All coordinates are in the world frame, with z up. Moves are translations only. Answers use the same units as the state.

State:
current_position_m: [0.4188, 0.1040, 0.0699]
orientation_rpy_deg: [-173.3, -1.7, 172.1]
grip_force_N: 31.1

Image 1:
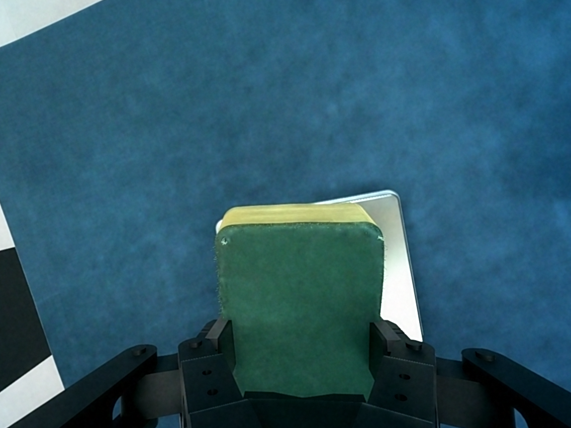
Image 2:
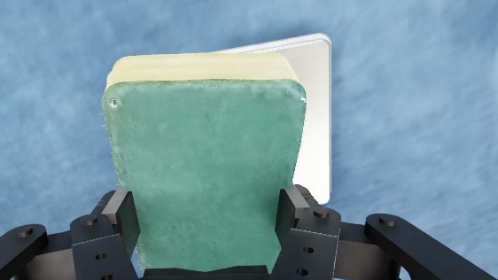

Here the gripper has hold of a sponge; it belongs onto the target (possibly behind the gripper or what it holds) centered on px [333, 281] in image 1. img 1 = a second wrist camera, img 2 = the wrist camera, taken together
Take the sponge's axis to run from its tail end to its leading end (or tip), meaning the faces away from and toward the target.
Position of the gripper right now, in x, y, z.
[0.4188, 0.1040, 0.0699]
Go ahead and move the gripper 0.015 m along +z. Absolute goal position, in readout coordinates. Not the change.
[0.4188, 0.1040, 0.0849]
